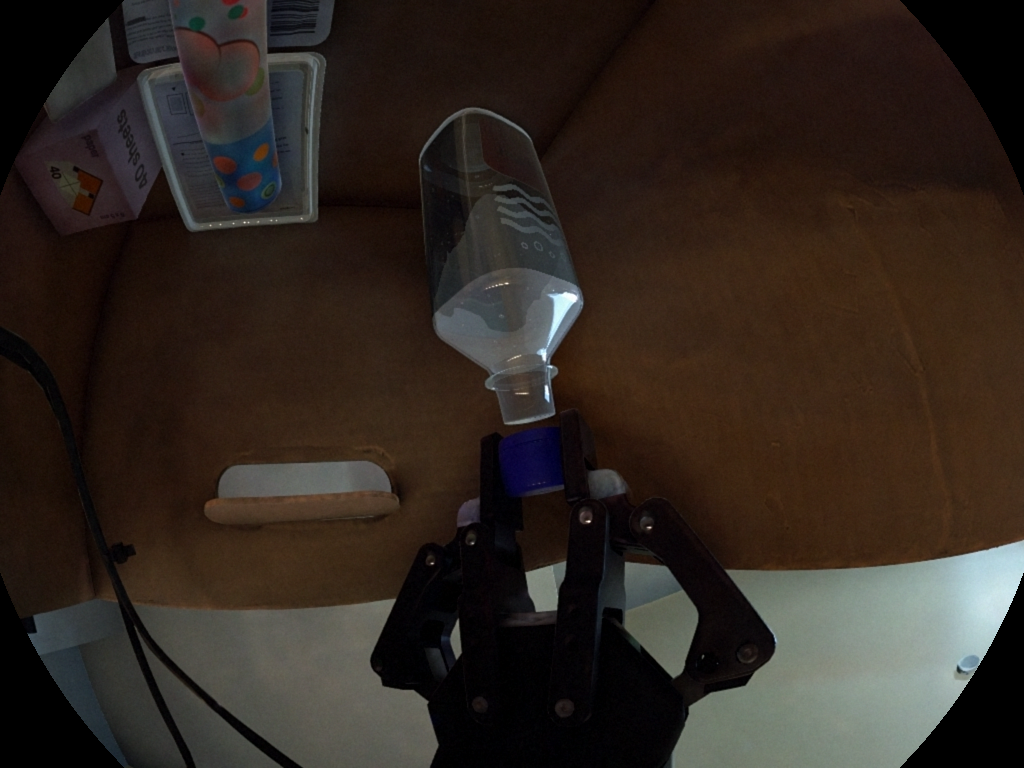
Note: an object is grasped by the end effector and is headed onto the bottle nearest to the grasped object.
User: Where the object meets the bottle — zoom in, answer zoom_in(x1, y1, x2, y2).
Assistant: zoom_in(450, 330, 620, 500)
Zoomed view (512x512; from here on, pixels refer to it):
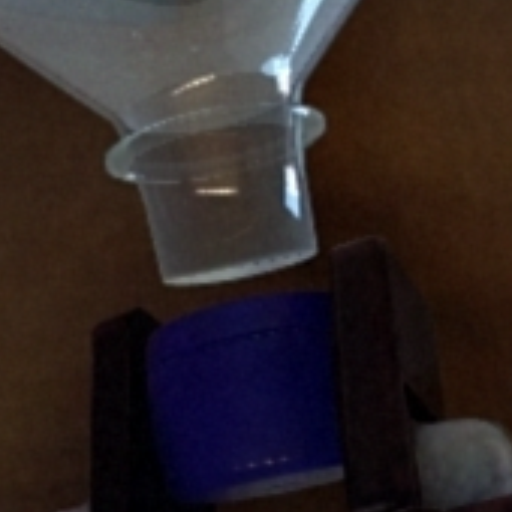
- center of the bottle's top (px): [240, 266]
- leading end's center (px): [251, 322]
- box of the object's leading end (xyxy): [144, 288, 357, 352]
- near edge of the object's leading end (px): [246, 296]
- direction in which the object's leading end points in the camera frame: [-0.17, -0.91, 0.37]
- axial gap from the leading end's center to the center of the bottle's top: 9.9 mm
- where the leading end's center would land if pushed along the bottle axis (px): [237, 250]
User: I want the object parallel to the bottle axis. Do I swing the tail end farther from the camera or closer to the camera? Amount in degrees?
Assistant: farther, 7 degrees
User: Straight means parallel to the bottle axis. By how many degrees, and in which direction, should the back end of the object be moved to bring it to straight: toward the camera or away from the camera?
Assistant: 7°, away from the camera
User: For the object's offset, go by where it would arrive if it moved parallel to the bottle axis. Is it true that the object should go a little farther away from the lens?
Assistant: Yes
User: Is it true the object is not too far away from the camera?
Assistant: Yes
